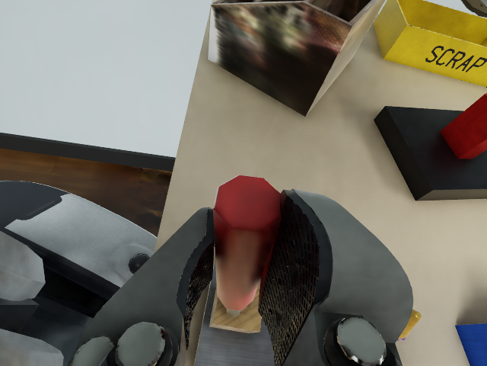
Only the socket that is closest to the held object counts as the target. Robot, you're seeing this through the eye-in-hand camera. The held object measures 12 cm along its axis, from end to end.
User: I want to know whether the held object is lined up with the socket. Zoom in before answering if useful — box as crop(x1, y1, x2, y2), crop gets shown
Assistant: crop(170, 260, 270, 360)
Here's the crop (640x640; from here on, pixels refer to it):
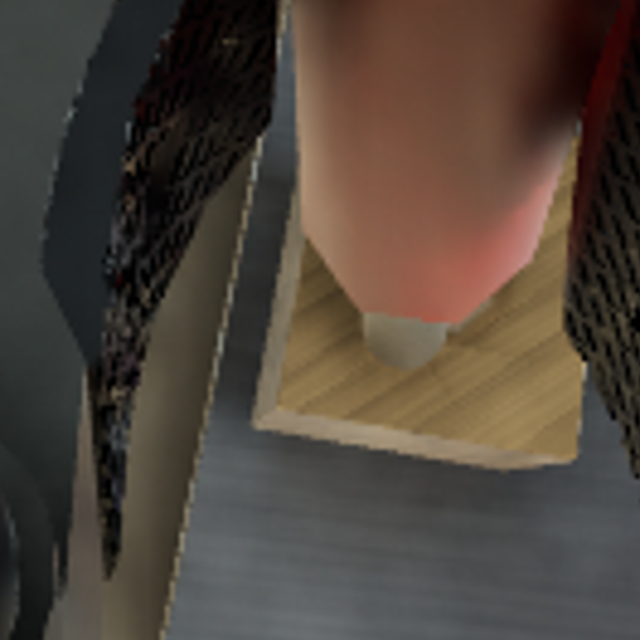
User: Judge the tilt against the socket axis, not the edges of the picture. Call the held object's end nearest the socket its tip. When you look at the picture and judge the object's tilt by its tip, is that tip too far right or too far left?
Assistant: The tip is too far right.
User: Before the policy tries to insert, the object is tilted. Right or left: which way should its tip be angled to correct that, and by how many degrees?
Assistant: Left, 7 degrees
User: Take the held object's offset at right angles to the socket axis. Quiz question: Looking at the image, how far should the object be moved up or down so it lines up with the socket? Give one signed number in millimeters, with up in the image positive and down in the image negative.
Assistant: +5.3 mm
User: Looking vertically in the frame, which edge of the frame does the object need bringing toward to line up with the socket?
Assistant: The top edge
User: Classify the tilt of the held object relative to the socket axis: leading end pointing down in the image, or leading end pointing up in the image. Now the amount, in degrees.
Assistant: down, 7°
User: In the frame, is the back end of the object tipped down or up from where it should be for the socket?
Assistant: up
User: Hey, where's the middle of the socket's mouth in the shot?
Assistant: (449, 266)
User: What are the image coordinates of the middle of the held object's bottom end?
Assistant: (404, 322)
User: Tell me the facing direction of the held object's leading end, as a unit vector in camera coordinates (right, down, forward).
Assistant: [-0.07, 0.63, 0.77]
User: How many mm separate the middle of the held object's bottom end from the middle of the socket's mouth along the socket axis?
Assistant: Unclear when looking along the axis: roughly 0 to 17 mm. A side view would settle it.
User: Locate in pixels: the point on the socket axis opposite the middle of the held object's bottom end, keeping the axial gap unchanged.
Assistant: (452, 264)
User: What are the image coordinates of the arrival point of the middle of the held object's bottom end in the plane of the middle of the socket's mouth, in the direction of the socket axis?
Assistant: (401, 324)
